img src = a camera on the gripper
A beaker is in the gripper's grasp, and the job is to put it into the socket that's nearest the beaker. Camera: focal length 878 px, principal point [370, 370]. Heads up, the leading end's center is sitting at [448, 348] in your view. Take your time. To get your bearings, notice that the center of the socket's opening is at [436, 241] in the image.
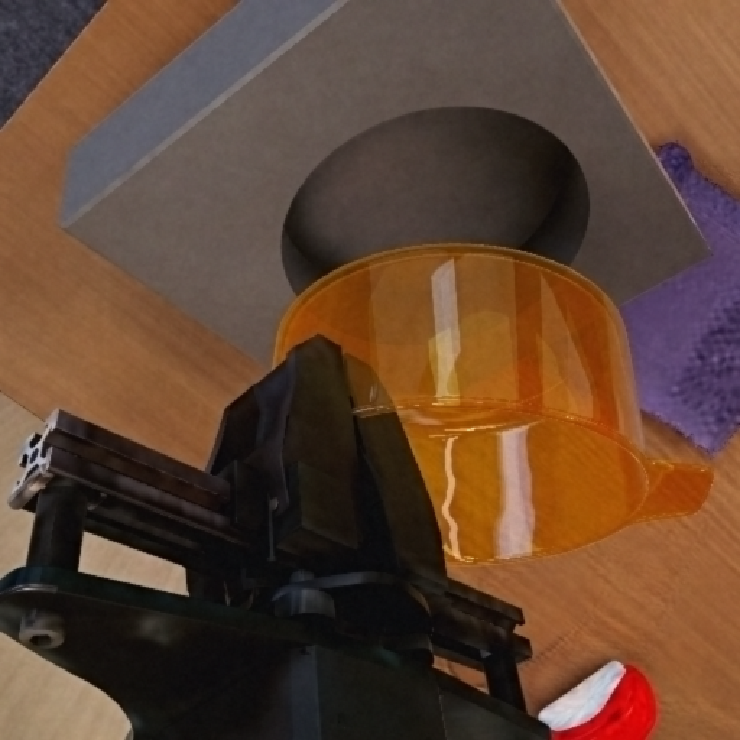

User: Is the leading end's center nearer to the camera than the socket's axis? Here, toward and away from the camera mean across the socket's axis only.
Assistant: yes

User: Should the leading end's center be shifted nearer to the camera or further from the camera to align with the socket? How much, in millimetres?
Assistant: further, 4 mm

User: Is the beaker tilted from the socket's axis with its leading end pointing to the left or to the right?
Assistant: right

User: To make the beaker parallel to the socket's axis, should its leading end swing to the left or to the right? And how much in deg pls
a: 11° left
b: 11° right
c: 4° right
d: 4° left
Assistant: a
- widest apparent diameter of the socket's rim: 315 px
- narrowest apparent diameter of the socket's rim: 230 px
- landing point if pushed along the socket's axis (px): [420, 235]
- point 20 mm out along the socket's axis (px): [450, 294]
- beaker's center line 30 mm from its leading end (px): [450, 463]
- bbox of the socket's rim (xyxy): [281, 106, 589, 345]

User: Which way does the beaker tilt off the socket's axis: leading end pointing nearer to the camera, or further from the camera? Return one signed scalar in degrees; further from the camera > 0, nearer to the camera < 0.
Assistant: -6

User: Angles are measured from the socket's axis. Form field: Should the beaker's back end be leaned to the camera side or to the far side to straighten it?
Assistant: The back end should be leaned 6° to the camera side.
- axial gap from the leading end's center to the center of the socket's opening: 40 mm
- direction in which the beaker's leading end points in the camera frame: [0.04, -0.85, 0.52]
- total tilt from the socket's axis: 13°
